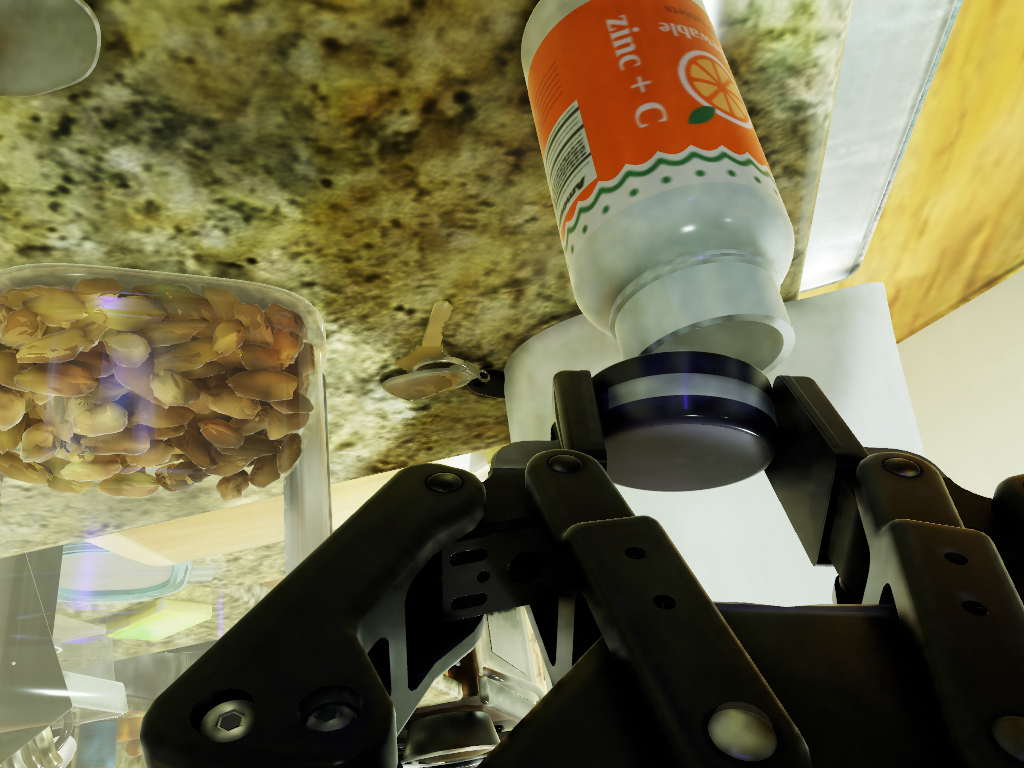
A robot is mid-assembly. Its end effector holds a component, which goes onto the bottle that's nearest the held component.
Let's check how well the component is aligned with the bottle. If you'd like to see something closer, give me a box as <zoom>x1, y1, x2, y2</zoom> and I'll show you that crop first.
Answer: <zoom>460, 190, 930, 660</zoom>
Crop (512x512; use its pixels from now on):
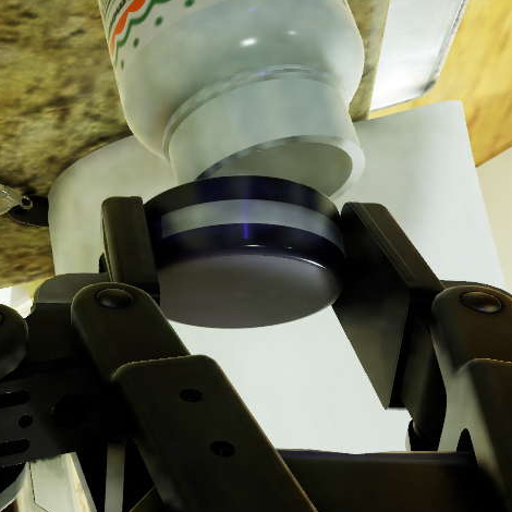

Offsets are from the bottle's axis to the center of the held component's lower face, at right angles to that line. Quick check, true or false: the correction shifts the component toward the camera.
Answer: True

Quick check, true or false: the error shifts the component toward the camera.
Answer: False

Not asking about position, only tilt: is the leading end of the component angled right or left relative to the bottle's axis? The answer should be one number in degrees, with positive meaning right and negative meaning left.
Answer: 11

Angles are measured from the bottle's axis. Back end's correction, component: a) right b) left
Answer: a

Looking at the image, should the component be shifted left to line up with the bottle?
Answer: No

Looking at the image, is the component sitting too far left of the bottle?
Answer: Yes
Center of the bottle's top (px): (272, 186)
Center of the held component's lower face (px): (233, 224)
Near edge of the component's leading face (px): (217, 175)
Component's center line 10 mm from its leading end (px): (236, 271)
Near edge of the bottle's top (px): (262, 142)
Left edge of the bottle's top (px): (182, 212)
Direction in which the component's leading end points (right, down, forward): [0.04, -0.88, 0.46]
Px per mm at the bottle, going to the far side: 2.3
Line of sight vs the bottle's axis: 63°
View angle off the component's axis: 63°
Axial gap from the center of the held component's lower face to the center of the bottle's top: 5.3 mm
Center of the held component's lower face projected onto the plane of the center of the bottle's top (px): (226, 201)
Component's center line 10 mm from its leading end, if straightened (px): (246, 271)
